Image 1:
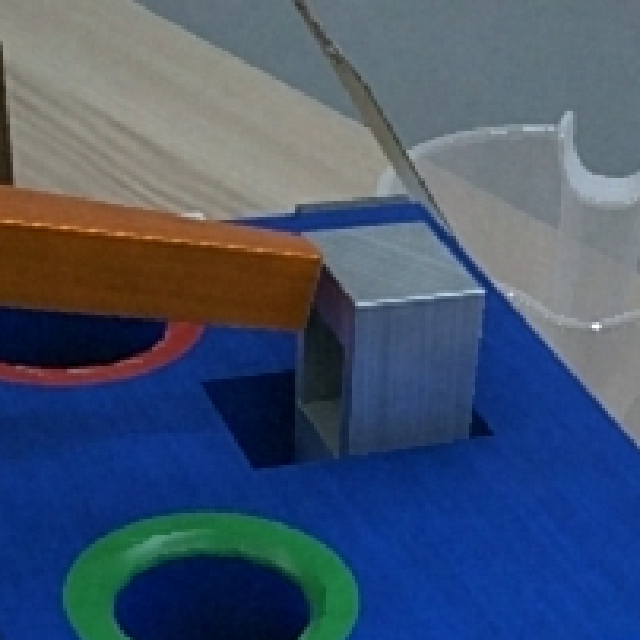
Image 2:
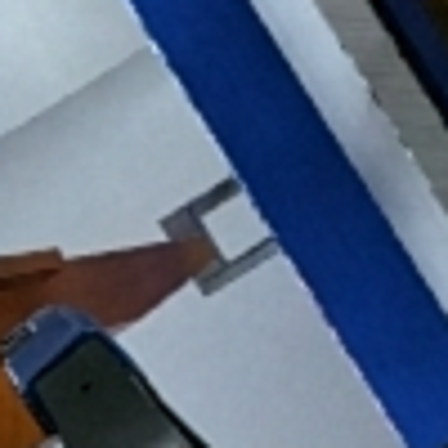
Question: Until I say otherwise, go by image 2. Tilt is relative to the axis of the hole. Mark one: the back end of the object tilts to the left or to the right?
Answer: left

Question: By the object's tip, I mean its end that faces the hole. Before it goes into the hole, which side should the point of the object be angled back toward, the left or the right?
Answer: It should be angled back toward the left.

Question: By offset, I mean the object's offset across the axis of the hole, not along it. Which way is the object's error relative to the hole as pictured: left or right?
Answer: Left

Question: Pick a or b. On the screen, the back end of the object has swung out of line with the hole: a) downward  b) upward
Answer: a

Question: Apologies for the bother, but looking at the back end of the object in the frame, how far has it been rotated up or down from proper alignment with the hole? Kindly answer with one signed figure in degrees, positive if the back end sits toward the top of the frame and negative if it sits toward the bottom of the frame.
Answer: -2.6°

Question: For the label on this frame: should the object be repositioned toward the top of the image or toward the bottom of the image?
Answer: Top

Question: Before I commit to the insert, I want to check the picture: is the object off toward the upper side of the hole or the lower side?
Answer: It's off toward the lower side in the picture.

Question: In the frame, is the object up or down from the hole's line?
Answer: It's down from the line in the frame.
